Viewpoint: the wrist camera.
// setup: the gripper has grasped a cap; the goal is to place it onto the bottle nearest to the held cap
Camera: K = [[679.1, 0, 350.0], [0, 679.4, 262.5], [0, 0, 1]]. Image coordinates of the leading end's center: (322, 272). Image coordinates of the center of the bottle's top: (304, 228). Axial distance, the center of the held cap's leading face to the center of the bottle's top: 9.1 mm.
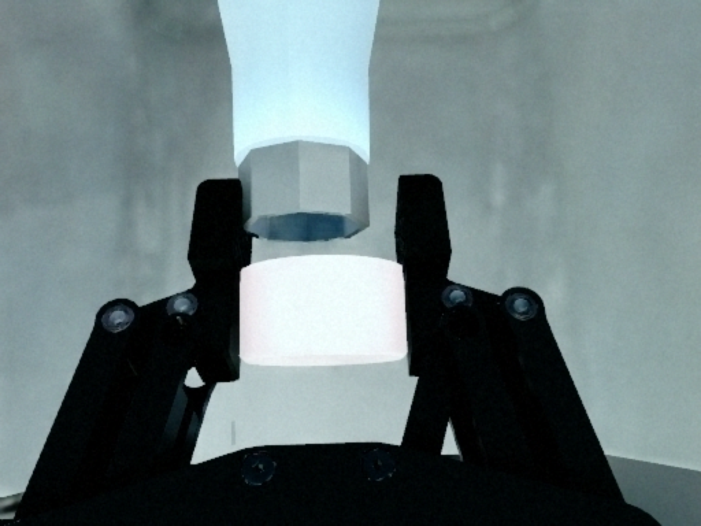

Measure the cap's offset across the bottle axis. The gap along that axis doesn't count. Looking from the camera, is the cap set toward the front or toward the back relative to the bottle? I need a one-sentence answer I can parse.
It is set toward the front.

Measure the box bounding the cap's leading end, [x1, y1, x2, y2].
[239, 254, 404, 287]

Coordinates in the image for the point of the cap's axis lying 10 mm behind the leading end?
(323, 327)

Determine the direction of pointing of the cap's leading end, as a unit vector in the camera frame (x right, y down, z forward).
[-0.03, -0.98, 0.21]

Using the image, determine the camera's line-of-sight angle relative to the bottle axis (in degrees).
75

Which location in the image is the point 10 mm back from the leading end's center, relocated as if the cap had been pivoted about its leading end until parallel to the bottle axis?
(323, 327)

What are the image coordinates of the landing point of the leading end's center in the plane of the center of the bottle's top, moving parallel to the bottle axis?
(321, 225)

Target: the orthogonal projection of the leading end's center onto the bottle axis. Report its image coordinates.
(305, 275)

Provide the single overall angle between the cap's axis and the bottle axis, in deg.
0
